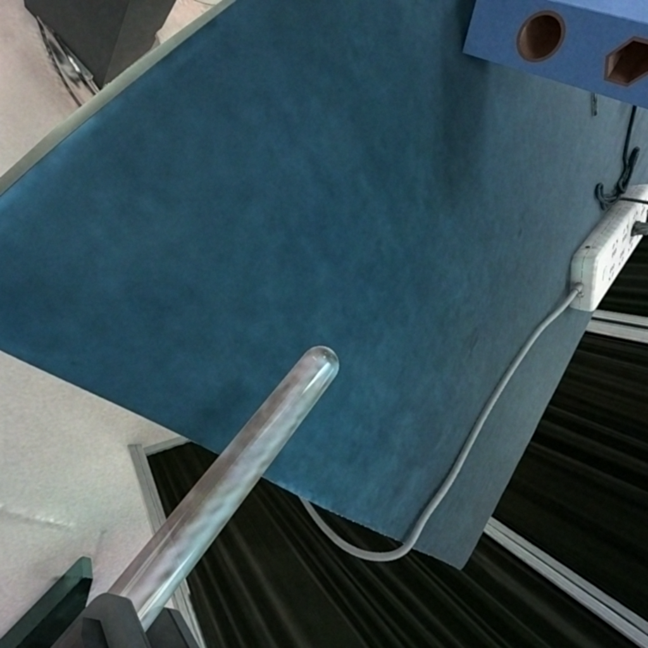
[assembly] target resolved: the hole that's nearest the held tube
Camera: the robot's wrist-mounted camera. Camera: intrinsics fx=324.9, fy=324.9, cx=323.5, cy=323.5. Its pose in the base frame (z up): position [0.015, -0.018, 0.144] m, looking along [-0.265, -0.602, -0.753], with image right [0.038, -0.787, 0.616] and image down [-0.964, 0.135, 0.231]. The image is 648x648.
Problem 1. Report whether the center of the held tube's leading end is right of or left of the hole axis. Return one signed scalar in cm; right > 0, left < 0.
0.40

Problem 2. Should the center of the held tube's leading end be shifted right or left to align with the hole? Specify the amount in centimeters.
left, 0.40 cm

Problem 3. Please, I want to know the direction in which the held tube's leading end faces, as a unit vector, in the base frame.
[0.56, -0.82, -0.14]

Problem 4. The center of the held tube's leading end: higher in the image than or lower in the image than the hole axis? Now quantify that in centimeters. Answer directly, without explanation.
lower, 0.05 cm
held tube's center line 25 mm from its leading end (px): (293, 398)
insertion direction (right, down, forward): [0.57, -0.79, 0.22]
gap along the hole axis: 21.43 cm
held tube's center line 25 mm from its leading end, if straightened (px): (295, 402)
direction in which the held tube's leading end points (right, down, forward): [0.58, -0.68, 0.45]

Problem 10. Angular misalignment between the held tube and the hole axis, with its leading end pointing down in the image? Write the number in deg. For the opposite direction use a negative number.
15
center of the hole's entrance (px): (539, 37)
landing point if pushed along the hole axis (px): (545, 41)

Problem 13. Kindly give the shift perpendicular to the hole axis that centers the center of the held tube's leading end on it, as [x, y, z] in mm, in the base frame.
[2.1, 2.2, -2.7]
